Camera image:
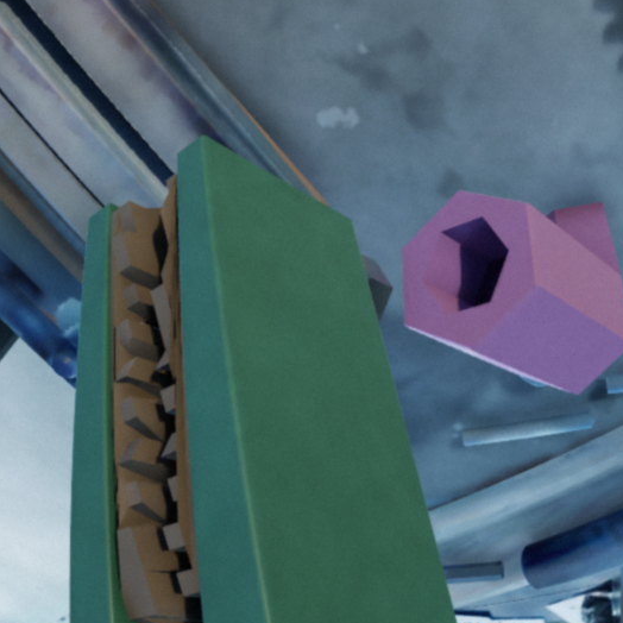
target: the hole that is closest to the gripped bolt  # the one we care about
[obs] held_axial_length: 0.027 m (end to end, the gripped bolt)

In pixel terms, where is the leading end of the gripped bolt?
[360, 298]

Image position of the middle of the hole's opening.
[464, 265]

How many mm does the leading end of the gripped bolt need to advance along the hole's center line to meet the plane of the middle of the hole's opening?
23 mm

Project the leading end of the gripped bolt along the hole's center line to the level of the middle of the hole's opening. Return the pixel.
[453, 340]

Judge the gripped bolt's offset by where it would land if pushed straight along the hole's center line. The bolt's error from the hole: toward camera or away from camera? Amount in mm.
Toward camera, 5 mm.

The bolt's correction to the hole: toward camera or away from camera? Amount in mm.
Away from camera, 5 mm.

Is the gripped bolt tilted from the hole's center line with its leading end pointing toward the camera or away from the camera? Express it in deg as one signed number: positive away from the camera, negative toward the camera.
1

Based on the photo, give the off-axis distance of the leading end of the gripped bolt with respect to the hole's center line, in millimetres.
13 mm
